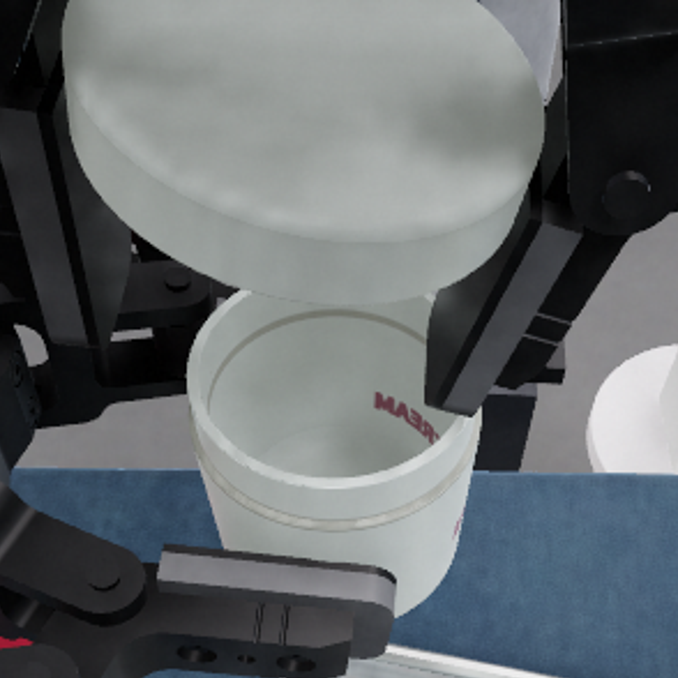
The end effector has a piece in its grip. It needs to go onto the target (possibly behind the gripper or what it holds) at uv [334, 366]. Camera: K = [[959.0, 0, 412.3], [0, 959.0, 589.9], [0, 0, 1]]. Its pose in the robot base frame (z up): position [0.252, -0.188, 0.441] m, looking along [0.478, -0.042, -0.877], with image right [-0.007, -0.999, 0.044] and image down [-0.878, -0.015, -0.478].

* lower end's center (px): (305, 138)
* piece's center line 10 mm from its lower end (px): (317, 59)
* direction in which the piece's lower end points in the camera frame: [-0.22, 0.47, 0.86]
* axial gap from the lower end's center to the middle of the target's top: 39.1 mm
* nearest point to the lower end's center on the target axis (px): (325, 141)
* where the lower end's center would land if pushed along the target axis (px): (319, 364)

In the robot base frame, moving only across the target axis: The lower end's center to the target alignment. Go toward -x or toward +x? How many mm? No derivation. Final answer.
0.5 mm -x

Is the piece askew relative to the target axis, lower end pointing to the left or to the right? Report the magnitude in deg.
10° left

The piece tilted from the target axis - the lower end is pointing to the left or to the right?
left

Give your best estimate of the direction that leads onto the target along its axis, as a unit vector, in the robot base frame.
[0.00, 0.00, -1.00]

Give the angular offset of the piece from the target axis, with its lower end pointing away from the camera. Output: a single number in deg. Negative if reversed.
+1
